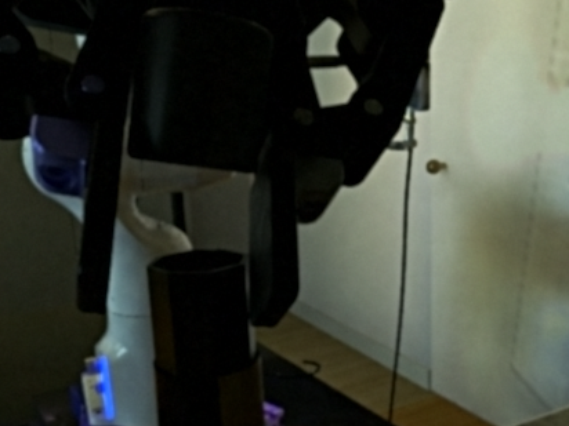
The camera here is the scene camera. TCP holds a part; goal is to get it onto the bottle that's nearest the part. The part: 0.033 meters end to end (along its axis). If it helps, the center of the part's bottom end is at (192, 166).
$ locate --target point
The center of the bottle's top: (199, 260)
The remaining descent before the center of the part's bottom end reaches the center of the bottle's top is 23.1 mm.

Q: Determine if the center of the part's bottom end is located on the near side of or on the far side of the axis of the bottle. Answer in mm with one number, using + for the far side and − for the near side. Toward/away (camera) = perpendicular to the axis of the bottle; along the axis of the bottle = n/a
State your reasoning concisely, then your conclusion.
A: Leading end at (192, 166), bottle at (199, 260)
Gap along the axis ≈ 23.1 mm
Pushed straight on, it lands at (199, 260)
Its miss has a component of 0.1 px to the near side
Scale that way ≈ 0.95 px/mm
Offset = 0.1 / 0.95 = 0.1 mm
So: -0.1

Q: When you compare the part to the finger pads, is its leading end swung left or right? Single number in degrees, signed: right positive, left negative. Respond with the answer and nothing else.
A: 0

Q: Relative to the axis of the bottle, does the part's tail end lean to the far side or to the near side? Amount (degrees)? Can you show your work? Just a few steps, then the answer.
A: If it were straight, the part would be seen about 84° from end-on
It's seen about 90° from end-on
Its tail end leans 90 - 84 = 6° to the far side, so its leading end points to the near side
So: far side, 6°

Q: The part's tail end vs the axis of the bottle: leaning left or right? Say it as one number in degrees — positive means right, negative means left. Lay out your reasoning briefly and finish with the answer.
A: Leading end at (192, 166)
30 mm back along its center line: (206, 37)
If it were straight, that would be at (181, 34)
The difference has a component of 24.8 px right
At about 4.37 px/mm, that's 24.8 / 4.37 = 5.7 mm
Its tail end leans asin(5.7 / 30) = 11° that way, so its leading end points left
So: 11

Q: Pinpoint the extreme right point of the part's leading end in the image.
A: (256, 174)

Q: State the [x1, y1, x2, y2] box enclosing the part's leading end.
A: [126, 157, 256, 174]

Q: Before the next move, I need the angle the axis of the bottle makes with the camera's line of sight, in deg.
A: 77°

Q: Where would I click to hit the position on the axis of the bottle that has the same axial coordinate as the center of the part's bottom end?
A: (192, 166)
